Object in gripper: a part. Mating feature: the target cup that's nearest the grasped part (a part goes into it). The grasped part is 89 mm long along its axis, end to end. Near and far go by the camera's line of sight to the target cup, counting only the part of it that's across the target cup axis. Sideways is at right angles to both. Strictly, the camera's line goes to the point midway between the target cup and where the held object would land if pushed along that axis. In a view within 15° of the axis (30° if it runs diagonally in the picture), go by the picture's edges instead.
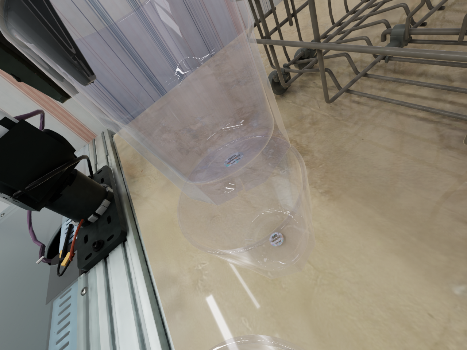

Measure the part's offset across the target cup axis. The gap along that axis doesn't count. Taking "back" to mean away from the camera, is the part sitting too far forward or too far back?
too far back
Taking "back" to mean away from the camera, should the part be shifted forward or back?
forward
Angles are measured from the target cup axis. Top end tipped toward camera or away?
away
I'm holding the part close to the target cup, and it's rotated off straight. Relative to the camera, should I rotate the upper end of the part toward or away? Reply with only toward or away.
toward
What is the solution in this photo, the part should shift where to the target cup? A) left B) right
A
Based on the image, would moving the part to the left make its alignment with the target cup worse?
No
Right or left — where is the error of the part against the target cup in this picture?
Right
